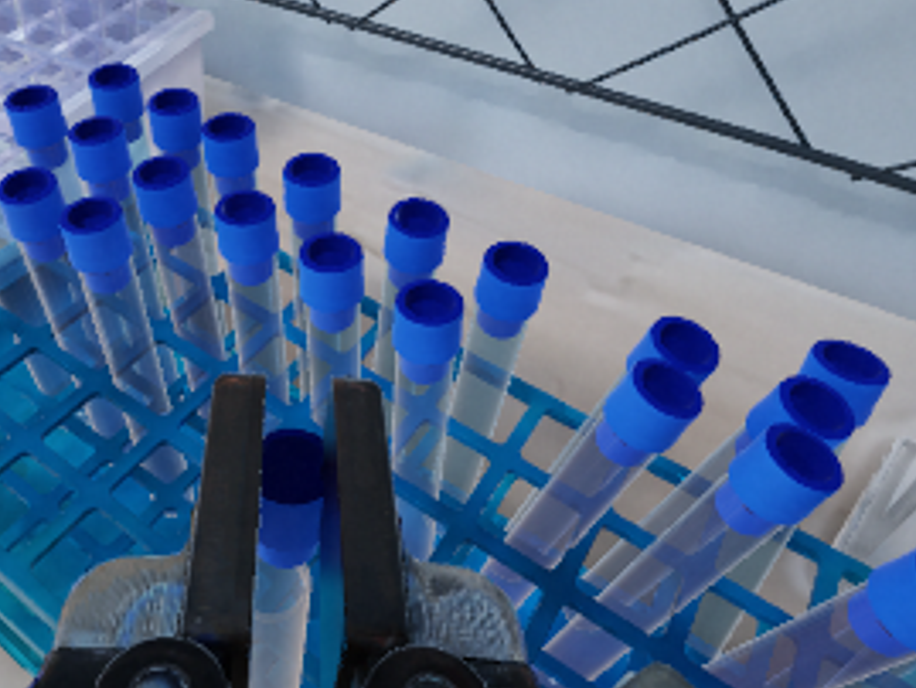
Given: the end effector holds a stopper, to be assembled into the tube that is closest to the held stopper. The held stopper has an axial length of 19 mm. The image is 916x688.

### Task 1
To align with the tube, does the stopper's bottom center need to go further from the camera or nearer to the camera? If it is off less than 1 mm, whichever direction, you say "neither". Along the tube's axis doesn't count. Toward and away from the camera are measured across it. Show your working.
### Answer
Bottom at [285, 542], tube at [271, 580]
Gap along the axis ≈ 2.3 mm
Pushed straight in, it lands at [285, 549]
Its miss has a component of 31.8 px further from the camera
Scale that way ≈ 6.31 px/mm
Offset = 31.8 / 6.31 = 5.0 mm
Answer: nearer
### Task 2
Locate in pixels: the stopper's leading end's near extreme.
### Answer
[284, 572]
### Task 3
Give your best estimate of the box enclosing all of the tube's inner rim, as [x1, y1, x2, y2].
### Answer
[238, 549, 304, 613]
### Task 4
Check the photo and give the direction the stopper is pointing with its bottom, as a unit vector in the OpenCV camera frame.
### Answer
[-0.06, 0.79, 0.61]
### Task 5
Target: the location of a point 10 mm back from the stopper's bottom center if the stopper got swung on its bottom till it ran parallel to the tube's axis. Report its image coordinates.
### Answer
[288, 507]
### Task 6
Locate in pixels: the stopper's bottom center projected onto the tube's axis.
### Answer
[272, 573]
